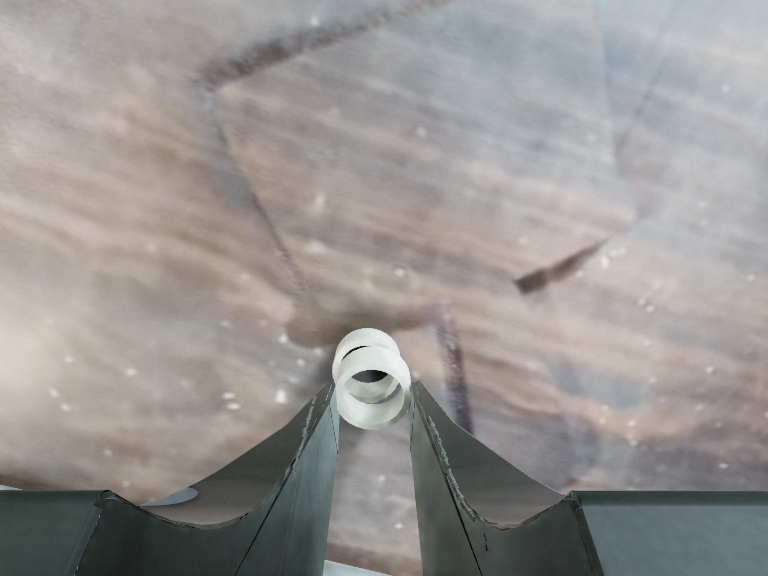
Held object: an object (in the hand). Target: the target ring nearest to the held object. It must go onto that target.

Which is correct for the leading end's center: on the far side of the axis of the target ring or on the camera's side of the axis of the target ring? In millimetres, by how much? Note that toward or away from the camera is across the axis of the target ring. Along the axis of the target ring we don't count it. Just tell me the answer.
Camera's side, 2.3 mm

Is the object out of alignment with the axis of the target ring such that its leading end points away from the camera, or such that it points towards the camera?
Towards

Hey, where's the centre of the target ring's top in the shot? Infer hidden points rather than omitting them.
(366, 371)

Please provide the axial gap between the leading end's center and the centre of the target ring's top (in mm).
9.6 mm

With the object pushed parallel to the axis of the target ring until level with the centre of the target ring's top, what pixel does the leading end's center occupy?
(374, 365)

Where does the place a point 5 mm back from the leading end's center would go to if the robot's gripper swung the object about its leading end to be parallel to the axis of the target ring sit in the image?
(372, 386)
